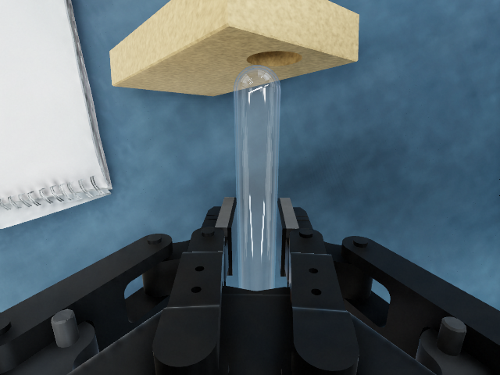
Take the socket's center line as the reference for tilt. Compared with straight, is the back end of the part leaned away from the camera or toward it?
Away from the camera
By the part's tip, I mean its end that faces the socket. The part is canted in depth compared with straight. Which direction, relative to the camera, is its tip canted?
Toward the camera
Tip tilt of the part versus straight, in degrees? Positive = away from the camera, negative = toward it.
-16°
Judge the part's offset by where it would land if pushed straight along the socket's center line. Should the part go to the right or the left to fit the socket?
It should go to the right.
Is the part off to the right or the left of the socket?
It's off to the left.
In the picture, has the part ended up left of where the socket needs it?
Yes
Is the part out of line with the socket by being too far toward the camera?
No
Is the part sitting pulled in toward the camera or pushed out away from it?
Pushed out away from the camera, 3.8 mm.
